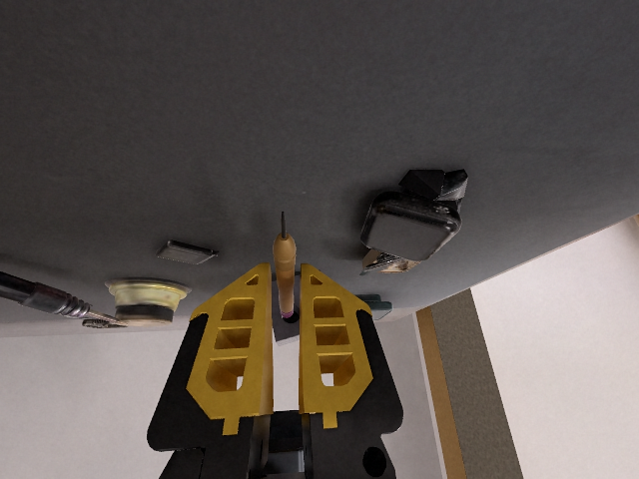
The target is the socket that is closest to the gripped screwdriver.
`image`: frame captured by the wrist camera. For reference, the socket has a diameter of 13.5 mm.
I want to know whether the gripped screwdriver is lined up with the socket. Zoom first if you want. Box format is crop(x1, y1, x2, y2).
crop(240, 270, 340, 370)
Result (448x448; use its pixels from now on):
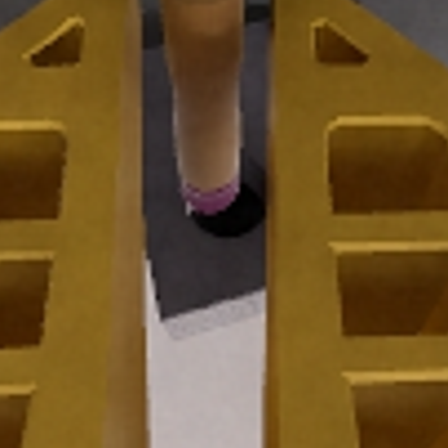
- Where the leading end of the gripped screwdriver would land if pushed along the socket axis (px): [212, 218]
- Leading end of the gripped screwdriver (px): [209, 185]
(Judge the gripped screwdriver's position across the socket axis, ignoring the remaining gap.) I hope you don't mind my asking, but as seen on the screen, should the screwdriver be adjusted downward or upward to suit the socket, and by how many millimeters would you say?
Upward, 3.9 mm
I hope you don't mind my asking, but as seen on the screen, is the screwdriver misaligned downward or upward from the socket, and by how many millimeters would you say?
Downward, 3.9 mm
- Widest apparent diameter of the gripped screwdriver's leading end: 58 px
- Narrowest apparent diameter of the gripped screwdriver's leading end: 56 px
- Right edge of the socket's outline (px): [270, 194]
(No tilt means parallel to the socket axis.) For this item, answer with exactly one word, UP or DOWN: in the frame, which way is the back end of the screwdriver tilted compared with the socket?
UP
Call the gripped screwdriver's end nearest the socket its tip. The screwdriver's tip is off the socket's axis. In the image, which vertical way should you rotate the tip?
Up
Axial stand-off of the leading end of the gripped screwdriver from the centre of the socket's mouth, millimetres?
Can't tell exactly from nearly end-on: probably 14 to 35 mm. A side view would help.
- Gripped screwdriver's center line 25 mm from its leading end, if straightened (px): [207, 148]
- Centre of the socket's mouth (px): [228, 193]
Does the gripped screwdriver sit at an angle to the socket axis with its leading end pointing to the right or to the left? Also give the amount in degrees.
0.4° right
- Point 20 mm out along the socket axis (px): [228, 170]
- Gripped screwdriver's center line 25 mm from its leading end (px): [207, 116]
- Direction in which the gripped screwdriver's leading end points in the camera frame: [-0.09, 0.54, 0.83]
